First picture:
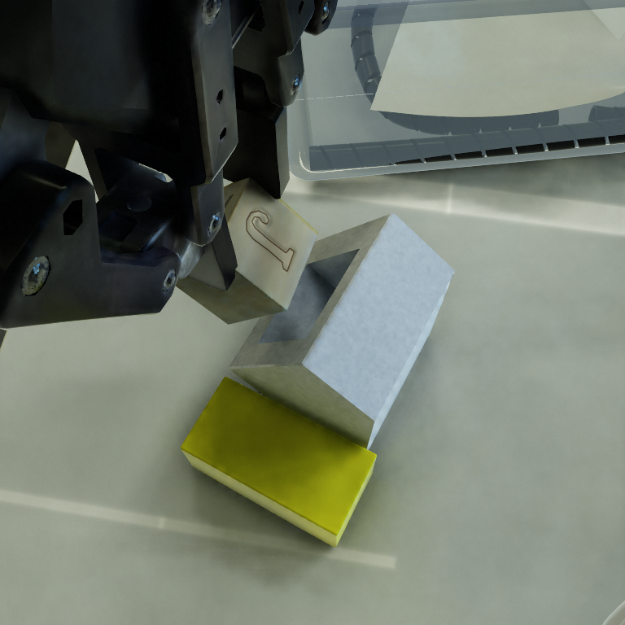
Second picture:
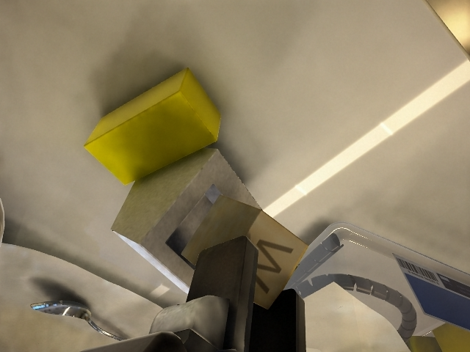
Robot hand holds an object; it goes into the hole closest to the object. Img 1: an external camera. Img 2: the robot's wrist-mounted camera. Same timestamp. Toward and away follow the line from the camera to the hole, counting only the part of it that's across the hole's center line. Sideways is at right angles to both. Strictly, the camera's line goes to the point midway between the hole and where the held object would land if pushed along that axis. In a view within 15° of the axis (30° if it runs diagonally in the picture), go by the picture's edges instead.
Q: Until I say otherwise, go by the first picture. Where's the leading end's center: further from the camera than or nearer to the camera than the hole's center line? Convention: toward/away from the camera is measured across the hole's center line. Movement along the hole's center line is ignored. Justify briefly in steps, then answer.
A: The first picture: leading end at (272, 279), hole at (306, 297)
The second picture: leading end at (225, 238), hole at (211, 234)
Let g be the gap along the axis, d the offset away from the first picture's camera, and s the offset downward in the first picture
s ≈ 2.4 mm
In the first picture it looks 11.9 mm out along the axis: 0.95 g + 0.33 d = 11.9
In the second picture it looks -0.3 mm across the axis (down is positive): -0.72 d - 0.7 s = -0.3
Solving: g = 13.2 mm, d = -1.9 mm
=> Nearer
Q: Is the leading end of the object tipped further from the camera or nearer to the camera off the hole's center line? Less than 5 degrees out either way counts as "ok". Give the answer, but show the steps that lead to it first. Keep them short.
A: Leading end at (272, 279)
10 mm back along its center line: (250, 261)
If it were straight, that would be at (249, 260)
The difference has a component of 1.4 px nearer to the camera
At about 0.75 px/mm, that's 1.4 / 0.75 = 1.9 mm
Its rear end leans asin(1.9 / 10) = 11° that way, so its leading end points further from the camera
=> Further
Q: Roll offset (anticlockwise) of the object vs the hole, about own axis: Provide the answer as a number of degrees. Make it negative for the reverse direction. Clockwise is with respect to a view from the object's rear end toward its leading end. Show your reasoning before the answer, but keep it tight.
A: Across its leading end, its midline runs from (256, 319) to (288, 243)
Matched to the hole, that would run from (250, 319) to (294, 241)
So it's rolled about 12° anticlockwise
=> 12
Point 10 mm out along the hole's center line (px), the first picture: (283, 279)
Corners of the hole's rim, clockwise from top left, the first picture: (307, 264), (360, 247), (305, 338), (256, 344)
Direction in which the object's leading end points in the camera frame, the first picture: [0.66, 0.56, 0.51]
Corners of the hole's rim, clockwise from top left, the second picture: (212, 182), (249, 228), (210, 285), (164, 242)
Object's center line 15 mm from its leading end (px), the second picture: (244, 251)
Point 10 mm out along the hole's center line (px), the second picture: (225, 239)
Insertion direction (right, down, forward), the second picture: [-0.66, -0.08, 0.75]
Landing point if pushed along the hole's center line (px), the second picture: (207, 232)
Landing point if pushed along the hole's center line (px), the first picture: (303, 304)
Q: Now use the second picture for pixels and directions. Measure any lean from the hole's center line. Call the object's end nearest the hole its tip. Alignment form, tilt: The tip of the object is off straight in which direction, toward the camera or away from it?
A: The tip is off straight by 7° away from the camera.
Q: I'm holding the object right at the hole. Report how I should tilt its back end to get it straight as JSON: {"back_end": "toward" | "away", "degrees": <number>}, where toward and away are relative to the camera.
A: {"back_end": "away", "degrees": 7}
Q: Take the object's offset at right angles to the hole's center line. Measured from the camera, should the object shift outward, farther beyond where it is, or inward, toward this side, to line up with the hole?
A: Outward
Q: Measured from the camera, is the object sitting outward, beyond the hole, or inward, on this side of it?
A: Inward
